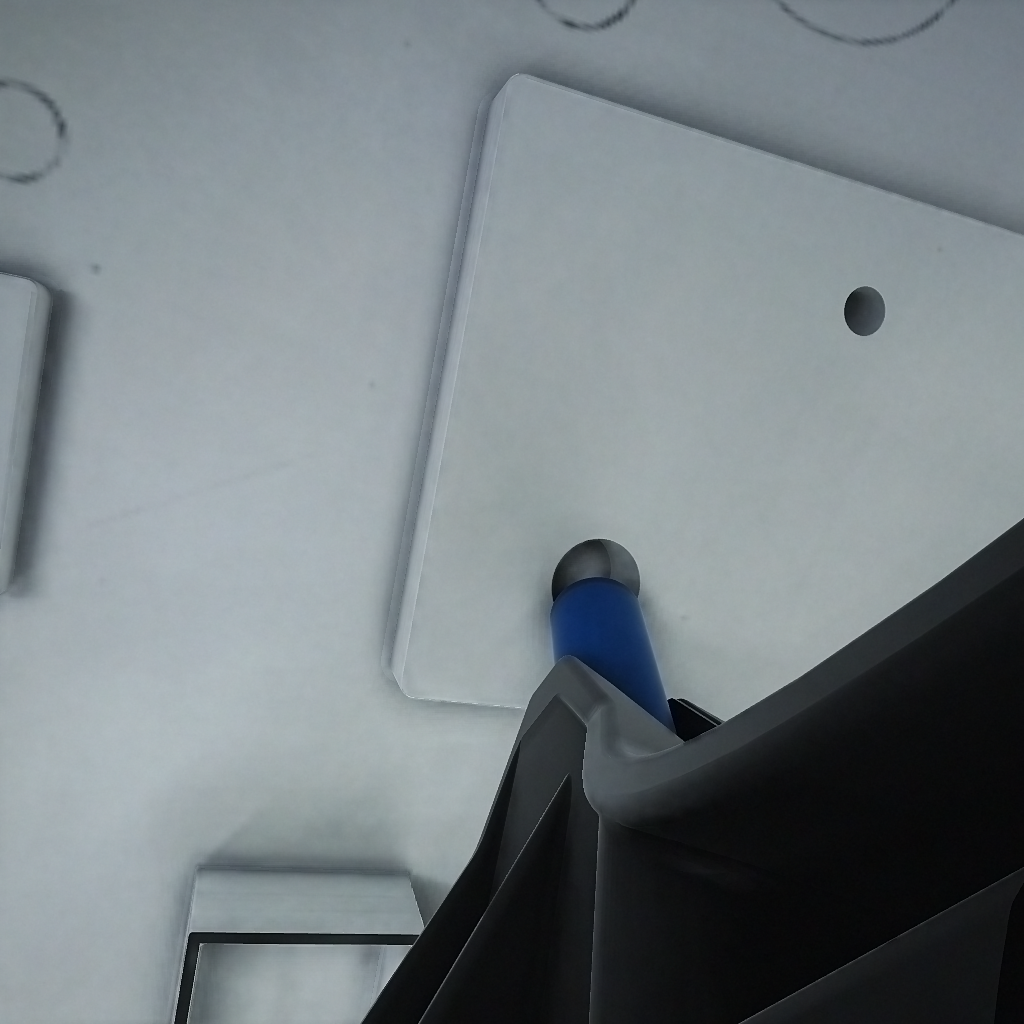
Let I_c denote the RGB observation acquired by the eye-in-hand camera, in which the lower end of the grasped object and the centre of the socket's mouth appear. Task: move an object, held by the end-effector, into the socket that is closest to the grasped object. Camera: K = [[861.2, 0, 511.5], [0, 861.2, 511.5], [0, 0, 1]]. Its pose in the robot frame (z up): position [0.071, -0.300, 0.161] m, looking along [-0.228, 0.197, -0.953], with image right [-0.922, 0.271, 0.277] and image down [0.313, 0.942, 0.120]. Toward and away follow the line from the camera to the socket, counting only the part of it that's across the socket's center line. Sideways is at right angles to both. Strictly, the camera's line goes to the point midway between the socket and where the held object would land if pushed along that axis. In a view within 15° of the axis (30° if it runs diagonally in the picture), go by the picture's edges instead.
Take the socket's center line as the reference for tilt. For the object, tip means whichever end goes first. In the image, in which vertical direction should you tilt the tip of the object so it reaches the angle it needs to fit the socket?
Down
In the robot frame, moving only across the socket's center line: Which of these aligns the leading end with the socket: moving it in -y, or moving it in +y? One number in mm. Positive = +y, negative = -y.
-3.8
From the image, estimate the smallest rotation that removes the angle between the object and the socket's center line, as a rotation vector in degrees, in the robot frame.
[11, -20, 0]
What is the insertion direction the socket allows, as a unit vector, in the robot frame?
[0.00, 0.00, -1.00]
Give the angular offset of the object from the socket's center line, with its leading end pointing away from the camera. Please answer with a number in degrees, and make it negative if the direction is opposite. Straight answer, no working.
5
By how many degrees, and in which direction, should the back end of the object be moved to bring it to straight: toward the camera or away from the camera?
5°, away from the camera
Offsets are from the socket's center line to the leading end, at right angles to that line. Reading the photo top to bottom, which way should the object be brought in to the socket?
Toward the top
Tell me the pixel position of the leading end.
[595, 616]
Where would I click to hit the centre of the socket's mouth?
[596, 585]
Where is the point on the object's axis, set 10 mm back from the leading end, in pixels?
[601, 647]
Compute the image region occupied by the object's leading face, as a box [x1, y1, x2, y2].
[549, 575, 641, 655]
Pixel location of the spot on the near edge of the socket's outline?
[559, 563]
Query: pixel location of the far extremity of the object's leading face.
[631, 639]
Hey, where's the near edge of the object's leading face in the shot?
[558, 593]
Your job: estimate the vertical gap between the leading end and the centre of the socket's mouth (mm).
4.4
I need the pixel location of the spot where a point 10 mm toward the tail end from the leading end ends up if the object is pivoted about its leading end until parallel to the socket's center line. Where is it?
[618, 630]
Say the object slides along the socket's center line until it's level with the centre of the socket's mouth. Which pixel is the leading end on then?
[586, 610]
